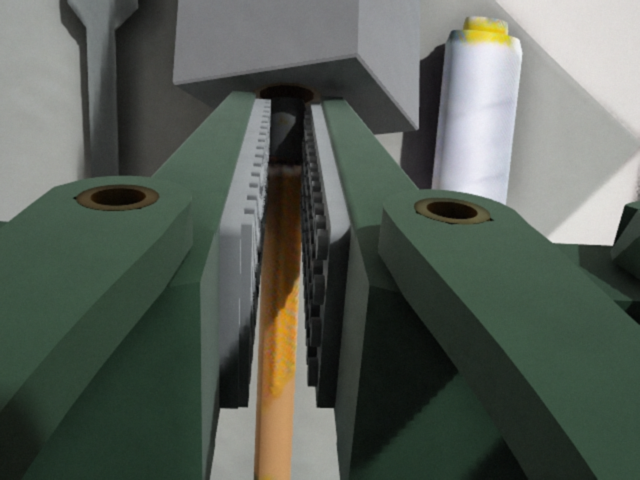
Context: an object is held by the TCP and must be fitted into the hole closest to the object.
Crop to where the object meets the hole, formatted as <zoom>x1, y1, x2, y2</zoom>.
<zoom>220, 60, 400, 240</zoom>
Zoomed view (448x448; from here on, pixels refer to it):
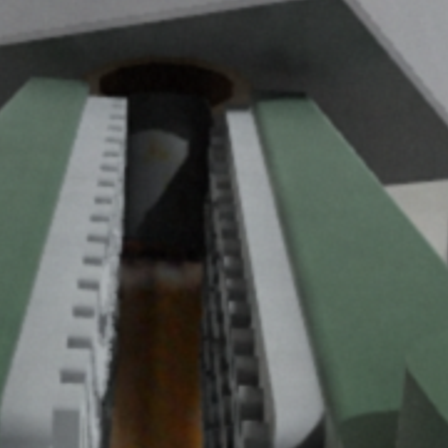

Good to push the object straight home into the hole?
Not yet. Tilt the object's tail end 17° to the near side, pivoting on its leading end. Shift the object 1.7 mm to the far side. Then guide it straight in.

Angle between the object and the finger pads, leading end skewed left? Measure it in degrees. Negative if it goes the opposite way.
0

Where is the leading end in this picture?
[168, 95]

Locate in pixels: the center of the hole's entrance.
[167, 88]

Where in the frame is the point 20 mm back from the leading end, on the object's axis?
[158, 345]

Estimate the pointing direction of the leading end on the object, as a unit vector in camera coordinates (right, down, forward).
[0.05, -0.99, -0.15]

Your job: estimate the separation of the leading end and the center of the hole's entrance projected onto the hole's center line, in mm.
1.3 mm

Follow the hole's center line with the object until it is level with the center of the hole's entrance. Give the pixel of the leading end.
[169, 80]

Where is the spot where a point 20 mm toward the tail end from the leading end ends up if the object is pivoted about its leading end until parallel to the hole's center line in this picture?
[158, 340]
